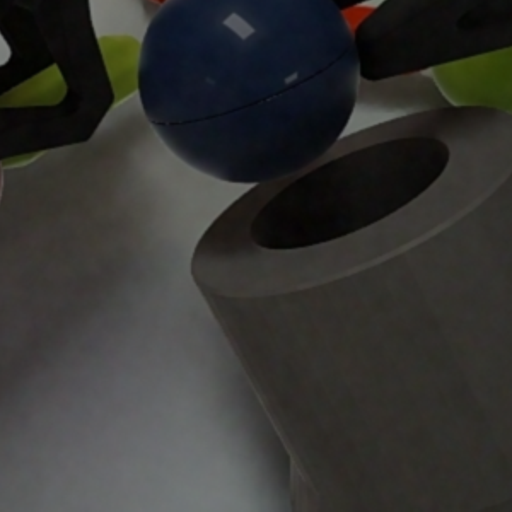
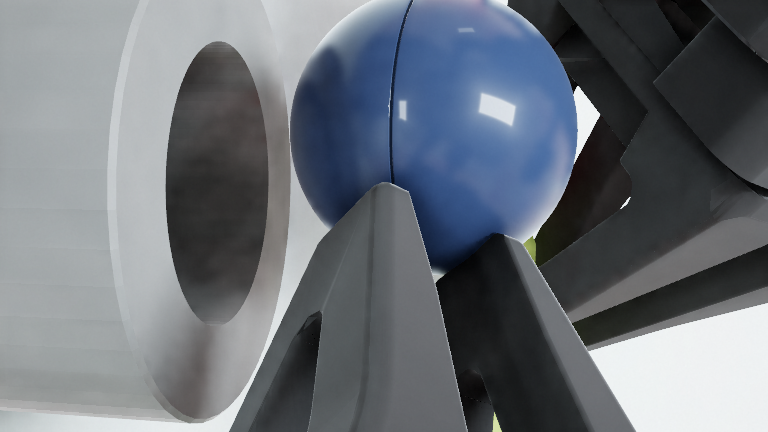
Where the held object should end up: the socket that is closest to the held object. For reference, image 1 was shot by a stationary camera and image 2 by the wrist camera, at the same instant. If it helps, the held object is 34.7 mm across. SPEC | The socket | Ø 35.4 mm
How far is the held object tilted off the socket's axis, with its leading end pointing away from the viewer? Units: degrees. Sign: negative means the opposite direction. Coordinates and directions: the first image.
4

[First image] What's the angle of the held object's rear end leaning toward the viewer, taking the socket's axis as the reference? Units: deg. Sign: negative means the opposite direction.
4

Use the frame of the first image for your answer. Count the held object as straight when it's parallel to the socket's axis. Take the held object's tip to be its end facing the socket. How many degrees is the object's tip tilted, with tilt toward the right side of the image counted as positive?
-5°

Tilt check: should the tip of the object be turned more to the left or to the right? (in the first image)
right

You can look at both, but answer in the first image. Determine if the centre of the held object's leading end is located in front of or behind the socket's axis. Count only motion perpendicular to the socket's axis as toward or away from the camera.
In front

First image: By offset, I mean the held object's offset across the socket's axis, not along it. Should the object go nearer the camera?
No

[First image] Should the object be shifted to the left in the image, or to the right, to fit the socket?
It should be shifted to the right.
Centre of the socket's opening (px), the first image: (345, 190)
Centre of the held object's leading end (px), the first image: (284, 169)
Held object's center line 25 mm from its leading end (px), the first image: (229, 29)
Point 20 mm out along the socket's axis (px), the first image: (292, 85)
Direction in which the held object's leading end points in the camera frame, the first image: [0.39, 0.89, 0.23]
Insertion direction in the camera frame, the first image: [0.47, 0.87, 0.14]
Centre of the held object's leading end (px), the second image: (301, 132)
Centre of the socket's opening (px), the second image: (224, 184)
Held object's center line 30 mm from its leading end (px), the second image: (536, 132)
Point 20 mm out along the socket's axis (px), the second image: (380, 187)
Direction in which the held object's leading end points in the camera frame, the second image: [-0.95, -0.03, 0.30]
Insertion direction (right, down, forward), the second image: [-0.98, -0.02, 0.19]
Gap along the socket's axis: 8.7 mm
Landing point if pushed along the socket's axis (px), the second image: (236, 132)
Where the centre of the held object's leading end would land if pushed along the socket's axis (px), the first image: (308, 214)
